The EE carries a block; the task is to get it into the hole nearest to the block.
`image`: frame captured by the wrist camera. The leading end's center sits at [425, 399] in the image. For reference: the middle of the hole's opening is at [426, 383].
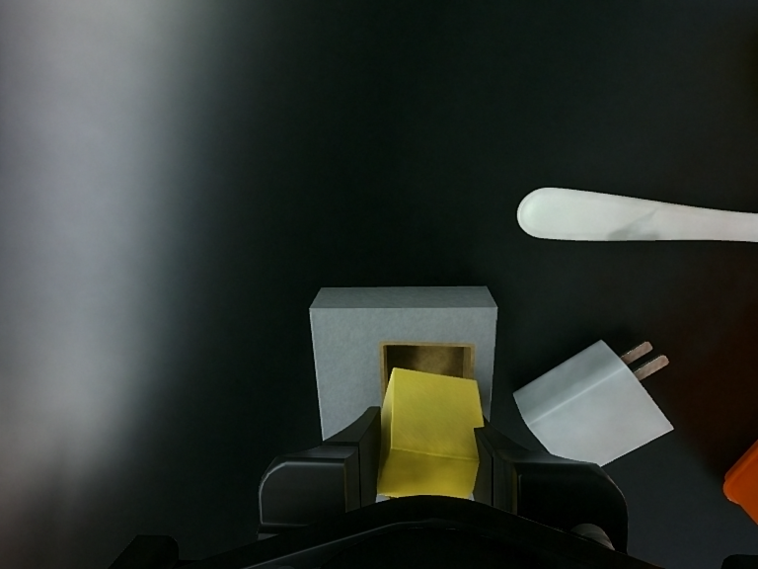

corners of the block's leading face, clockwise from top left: [392, 366], [478, 379], [454, 427], [379, 416]
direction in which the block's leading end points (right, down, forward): [0.06, -0.61, 0.79]
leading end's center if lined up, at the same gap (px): [428, 399]
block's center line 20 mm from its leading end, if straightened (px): [428, 431]
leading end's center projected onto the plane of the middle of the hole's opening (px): [424, 383]
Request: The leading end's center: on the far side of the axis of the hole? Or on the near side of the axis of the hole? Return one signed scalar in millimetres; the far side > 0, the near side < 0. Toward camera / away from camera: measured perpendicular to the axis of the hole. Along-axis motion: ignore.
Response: -0.2
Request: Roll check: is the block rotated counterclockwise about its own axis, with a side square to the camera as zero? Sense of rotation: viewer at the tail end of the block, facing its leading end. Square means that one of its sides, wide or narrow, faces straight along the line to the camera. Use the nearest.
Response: no
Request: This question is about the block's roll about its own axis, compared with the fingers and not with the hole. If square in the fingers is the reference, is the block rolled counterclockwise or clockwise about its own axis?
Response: clockwise
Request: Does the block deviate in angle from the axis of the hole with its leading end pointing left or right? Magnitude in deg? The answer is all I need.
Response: 1.4 deg right
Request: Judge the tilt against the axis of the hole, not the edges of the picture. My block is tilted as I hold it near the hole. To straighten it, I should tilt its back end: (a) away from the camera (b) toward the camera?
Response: b
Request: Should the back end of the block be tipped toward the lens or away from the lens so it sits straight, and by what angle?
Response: Toward the lens, 17.7°
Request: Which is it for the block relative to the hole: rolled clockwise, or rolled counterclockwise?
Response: clockwise
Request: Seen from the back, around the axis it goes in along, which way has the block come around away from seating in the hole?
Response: Clockwise
